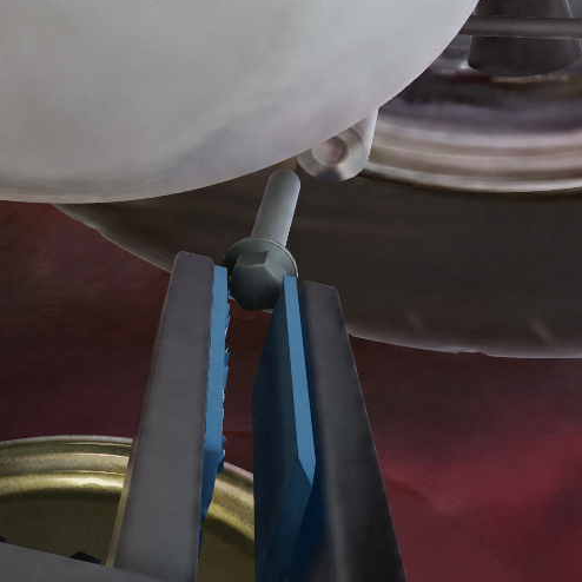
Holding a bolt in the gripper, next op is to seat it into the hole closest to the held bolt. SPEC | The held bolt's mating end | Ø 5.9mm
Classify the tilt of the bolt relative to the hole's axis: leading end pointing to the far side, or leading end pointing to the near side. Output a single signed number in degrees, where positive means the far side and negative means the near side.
9
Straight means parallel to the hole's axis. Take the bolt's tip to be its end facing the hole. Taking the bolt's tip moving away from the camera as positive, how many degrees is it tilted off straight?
9°
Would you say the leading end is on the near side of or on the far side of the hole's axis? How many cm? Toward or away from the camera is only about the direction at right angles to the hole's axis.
0.2 cm to the near side
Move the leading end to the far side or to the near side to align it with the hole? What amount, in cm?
0.2 cm to the far side
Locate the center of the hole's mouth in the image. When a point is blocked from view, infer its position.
(330, 151)
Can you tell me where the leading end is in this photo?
(284, 182)
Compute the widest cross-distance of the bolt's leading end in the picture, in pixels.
32
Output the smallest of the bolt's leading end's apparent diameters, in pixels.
29
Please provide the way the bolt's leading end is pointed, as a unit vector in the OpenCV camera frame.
[0.18, -0.35, 0.92]
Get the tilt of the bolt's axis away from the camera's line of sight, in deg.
25
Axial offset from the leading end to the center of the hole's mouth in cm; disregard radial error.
1.7 cm
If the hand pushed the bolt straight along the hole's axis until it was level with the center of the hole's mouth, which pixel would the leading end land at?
(297, 134)
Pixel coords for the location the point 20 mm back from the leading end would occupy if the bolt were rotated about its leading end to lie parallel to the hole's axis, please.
(267, 246)
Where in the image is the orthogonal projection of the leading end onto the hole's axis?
(319, 199)
